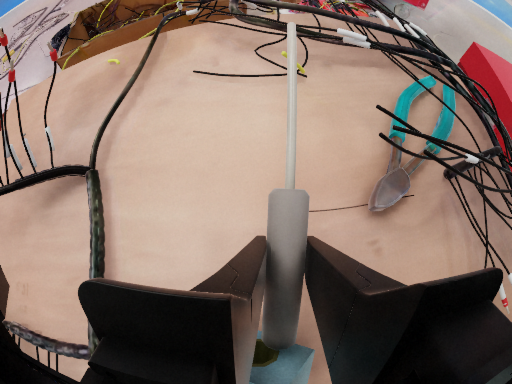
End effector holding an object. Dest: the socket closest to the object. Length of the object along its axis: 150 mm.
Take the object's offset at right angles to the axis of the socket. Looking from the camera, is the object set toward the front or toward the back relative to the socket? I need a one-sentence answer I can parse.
It is set toward the back.
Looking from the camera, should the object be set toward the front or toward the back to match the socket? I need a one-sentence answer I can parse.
It should be set toward the front.
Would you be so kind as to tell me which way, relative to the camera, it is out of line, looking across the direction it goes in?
Away from the camera
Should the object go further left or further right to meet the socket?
left
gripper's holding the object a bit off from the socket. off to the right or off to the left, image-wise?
to the right
